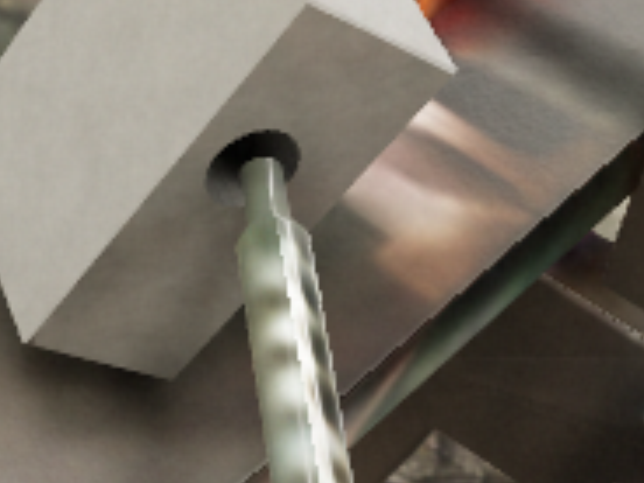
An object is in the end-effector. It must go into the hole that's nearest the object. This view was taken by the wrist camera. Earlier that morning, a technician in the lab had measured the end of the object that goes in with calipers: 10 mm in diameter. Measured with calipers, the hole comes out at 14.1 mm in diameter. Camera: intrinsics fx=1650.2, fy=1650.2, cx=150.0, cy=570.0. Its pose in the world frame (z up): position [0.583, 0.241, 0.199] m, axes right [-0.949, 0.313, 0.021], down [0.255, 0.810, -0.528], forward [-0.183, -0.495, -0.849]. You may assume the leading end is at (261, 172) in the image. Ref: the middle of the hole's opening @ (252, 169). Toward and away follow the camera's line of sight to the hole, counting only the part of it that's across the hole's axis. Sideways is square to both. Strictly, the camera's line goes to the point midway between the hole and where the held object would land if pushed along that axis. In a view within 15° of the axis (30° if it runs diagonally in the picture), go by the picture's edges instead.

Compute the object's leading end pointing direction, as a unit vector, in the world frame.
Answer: [-0.23, -0.97, 0.05]
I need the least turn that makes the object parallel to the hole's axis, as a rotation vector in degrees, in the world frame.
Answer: [3, 0, 13]
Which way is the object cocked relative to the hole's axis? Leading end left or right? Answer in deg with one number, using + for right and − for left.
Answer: +13
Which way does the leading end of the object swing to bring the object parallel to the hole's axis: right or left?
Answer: left
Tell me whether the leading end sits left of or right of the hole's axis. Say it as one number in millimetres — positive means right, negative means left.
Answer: +1
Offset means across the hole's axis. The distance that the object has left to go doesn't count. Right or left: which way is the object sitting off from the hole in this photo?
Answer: right
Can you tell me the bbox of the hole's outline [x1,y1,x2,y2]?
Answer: [204, 129, 300, 207]
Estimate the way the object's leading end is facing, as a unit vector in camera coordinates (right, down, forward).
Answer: [-0.09, -0.87, 0.48]
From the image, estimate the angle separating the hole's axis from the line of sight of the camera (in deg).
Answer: 49 degrees
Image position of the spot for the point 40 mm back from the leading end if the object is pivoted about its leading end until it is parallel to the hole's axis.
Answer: (369, 388)
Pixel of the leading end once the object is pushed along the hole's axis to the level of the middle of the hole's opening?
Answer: (258, 167)
